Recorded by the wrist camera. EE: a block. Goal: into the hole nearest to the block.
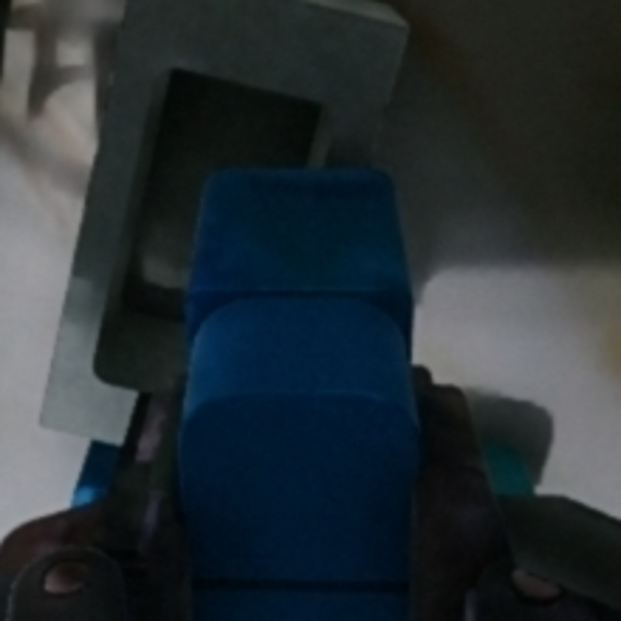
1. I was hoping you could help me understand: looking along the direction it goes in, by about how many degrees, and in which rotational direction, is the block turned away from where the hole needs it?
15° counterclockwise

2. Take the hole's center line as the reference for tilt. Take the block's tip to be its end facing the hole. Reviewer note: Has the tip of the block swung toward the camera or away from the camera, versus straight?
The tip has swung 9° toward the camera.

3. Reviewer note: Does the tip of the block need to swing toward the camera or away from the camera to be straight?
The tip needs to swing 9° away from the camera.

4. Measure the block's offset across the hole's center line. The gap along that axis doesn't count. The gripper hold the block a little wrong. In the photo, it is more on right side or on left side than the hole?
Right side

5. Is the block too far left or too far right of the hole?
right

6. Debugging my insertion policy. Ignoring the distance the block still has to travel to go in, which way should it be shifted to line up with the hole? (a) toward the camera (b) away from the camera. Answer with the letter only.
a
